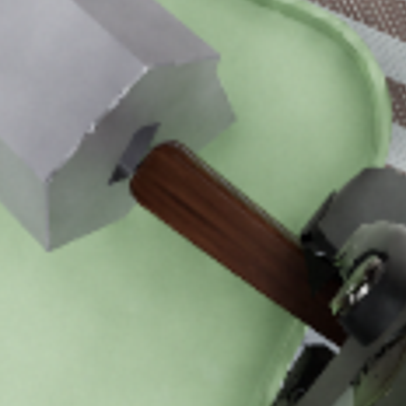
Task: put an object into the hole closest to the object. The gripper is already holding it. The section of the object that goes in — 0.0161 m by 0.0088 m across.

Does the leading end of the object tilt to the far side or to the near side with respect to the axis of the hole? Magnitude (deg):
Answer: near side, 12.4 deg
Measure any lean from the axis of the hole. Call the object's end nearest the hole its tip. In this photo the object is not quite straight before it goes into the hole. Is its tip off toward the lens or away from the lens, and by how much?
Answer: Toward the lens, 12.4°
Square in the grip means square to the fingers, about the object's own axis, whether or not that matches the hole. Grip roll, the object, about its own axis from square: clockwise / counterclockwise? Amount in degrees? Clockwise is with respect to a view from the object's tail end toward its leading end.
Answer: counterclockwise, 7.5 deg
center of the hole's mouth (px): (133, 154)
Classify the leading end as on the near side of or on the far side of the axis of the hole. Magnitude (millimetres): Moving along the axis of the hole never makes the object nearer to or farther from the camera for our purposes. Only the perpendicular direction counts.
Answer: Hard to tell from this view: probably between 8.0 mm to the near side and 2.0 mm to the far side. I'd look again from closer, or from another side.
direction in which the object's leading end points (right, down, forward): [-0.79, -0.61, -0.12]
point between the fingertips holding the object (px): (377, 338)
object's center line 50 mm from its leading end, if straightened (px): (309, 307)
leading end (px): (144, 161)
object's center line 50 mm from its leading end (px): (317, 292)
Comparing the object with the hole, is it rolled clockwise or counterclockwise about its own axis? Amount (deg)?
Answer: clockwise, 9.5 deg
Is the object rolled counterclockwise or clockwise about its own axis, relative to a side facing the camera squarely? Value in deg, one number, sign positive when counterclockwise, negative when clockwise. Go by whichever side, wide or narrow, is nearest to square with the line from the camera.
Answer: +21.3
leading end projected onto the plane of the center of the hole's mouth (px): (134, 151)
